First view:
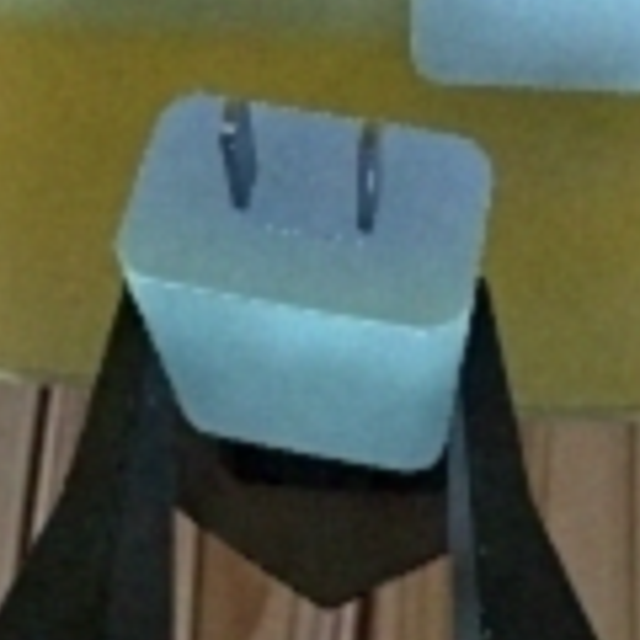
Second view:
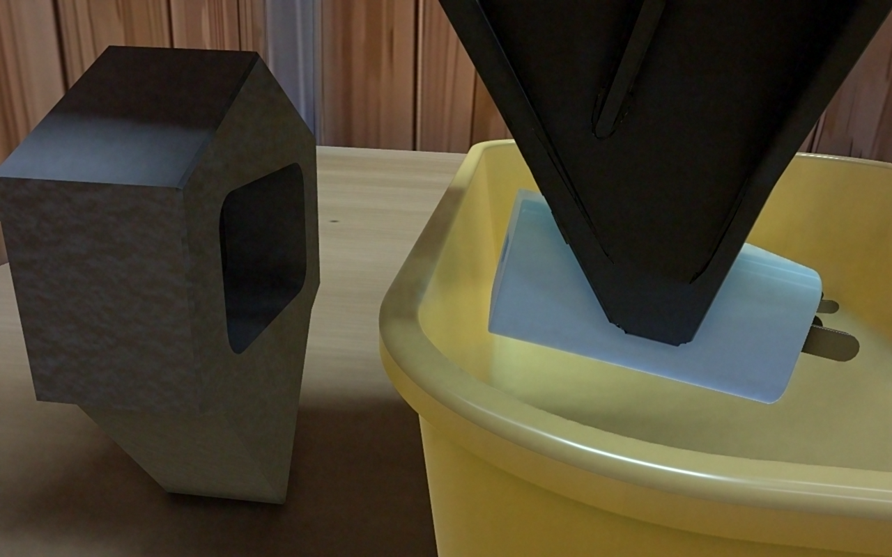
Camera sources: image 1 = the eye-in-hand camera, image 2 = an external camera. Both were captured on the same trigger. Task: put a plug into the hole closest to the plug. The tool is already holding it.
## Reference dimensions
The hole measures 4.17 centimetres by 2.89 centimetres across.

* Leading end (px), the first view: (322, 376)
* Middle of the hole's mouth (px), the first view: (339, 409)
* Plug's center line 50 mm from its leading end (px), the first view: (304, 193)
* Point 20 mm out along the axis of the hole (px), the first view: (333, 389)
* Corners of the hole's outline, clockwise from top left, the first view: (229, 321), (462, 335), (456, 496), (214, 480)
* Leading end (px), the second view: (504, 253)
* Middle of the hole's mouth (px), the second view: (271, 249)
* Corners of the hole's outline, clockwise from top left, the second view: (216, 197), (302, 158), (307, 283), (230, 365)
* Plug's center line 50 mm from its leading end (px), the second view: (771, 319)
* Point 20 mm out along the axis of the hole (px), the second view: (372, 256)
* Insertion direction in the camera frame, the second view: [-0.99, -0.07, 0.09]
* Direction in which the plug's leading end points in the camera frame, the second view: [-0.97, -0.24, 0.04]
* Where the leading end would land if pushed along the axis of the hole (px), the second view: (270, 237)
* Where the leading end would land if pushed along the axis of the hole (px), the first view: (339, 422)
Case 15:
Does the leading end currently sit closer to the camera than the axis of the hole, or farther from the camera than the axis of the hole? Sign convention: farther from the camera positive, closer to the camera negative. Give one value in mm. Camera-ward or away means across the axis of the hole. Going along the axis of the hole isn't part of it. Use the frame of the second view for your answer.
-0.9
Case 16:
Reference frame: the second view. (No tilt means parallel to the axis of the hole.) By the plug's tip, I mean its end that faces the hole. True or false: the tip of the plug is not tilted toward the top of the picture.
False
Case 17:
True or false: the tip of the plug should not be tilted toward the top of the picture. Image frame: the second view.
True
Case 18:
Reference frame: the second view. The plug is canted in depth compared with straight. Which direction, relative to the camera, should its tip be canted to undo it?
Away from the camera
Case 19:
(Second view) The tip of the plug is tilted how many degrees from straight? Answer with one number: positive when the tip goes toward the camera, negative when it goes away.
+2°
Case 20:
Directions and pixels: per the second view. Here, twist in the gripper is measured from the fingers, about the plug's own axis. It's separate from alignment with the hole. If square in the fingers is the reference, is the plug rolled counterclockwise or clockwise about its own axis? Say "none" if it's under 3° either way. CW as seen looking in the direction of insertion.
Clockwise
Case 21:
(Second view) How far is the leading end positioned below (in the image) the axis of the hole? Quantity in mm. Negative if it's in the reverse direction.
-2.3
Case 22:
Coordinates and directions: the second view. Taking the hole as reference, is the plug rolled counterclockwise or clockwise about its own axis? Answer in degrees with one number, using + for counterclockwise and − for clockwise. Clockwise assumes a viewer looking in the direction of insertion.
-7
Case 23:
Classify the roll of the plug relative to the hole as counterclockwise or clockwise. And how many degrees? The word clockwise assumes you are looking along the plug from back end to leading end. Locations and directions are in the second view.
Clockwise, 7°
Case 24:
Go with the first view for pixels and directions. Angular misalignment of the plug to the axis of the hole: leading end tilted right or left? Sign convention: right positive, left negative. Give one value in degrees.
-1
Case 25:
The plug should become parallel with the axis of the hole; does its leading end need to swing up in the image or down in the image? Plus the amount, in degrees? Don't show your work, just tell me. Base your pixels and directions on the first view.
Up, 10°
